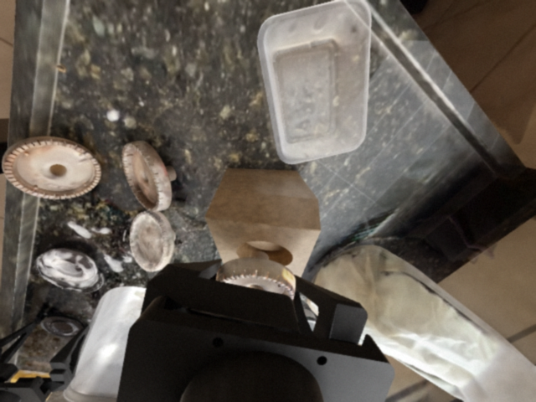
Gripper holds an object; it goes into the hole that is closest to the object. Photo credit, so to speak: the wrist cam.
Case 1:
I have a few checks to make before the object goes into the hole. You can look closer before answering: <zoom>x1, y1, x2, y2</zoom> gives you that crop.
<zoom>200, 210, 330, 340</zoom>
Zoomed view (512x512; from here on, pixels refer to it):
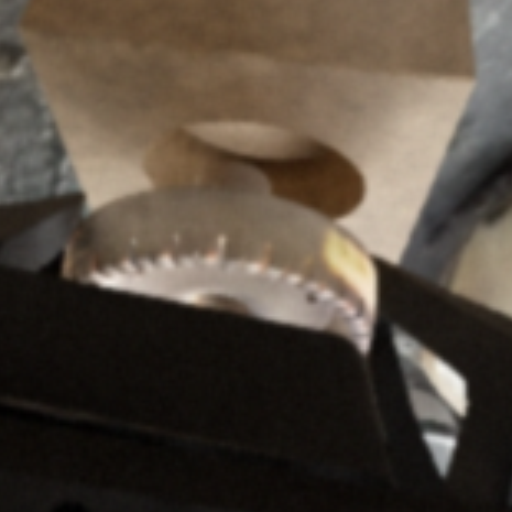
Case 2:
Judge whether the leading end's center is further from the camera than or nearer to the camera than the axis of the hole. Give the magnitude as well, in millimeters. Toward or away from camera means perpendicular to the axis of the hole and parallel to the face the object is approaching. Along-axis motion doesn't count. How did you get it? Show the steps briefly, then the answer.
Leading end at [232, 182], hole at [252, 180]
Gap along the axis ≈ 5.9 mm
Pushed straight in, it lands at [236, 161]
Its miss has a component of 16.9 px nearer to the camera
Scale that way ≈ 1.72 px/mm
Offset = 16.9 / 1.72 = 9.8 mm
So: Nearer, 9.8 mm
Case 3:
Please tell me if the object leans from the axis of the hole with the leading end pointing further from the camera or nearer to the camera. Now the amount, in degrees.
Further, 8°
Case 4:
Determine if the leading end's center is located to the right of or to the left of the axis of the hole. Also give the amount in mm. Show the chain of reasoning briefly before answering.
Leading end at [232, 182], hole at [252, 180]
Gap along the axis ≈ 5.9 mm
Pushed straight in, it lands at [236, 161]
Its miss has a component of 19.5 px to the left
Scale that way ≈ 3.76 px/mm
Offset = 19.5 / 3.76 = 5.2 mm
So: Left, 5.2 mm
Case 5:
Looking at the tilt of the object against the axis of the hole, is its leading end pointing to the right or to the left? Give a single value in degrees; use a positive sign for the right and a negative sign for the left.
-2
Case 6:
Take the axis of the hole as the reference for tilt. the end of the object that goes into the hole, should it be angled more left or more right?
right
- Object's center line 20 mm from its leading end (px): [223, 257]
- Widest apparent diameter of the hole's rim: 225 px
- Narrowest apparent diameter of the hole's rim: 102 px
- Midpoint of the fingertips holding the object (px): [222, 248]
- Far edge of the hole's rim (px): [244, 225]
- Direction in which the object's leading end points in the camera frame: [0.07, -0.63, 0.77]
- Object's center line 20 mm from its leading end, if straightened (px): [219, 261]
